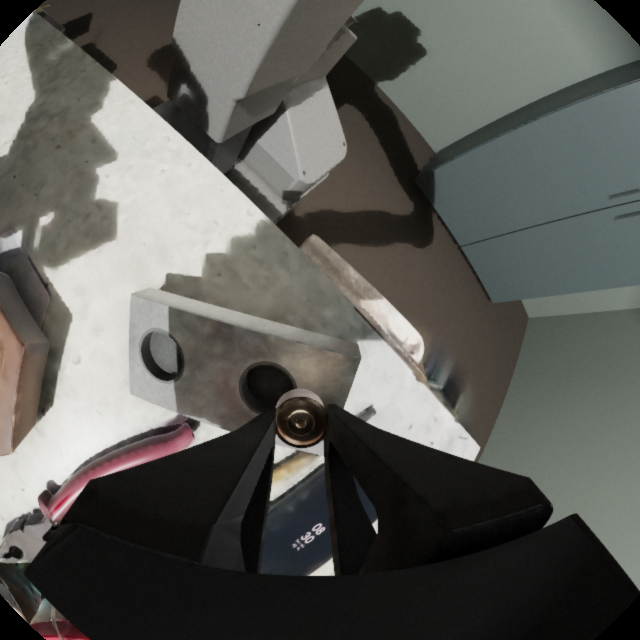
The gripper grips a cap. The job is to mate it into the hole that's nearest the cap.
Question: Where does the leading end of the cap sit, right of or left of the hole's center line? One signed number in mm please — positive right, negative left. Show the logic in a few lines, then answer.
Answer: Leading end at (300, 413), hole at (267, 390)
Gap along the axis ≈ 15.5 mm
Pushed straight in, it lands at (303, 393)
Its miss has a component of 35.2 px right
Scale that way ≈ 2.33 px/mm
Offset = 35.2 / 2.33 = 15.1 mm
Answer: 15.1
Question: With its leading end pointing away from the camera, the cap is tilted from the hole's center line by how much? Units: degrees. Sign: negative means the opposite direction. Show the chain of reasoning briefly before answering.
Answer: Leading end at (300, 413)
10 mm back along its center line: (300, 423)
If it were straight, that would be at (297, 428)
The difference has a component of 4.8 px toward the camera
At about 2.25 px/mm, that's 4.8 / 2.25 = 2.1 mm
Its tail end leans asin(2.1 / 10) = 12° that way, so its leading end points away from the camera
Answer: 12
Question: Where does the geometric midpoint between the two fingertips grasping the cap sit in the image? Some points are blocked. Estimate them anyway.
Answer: (300, 421)
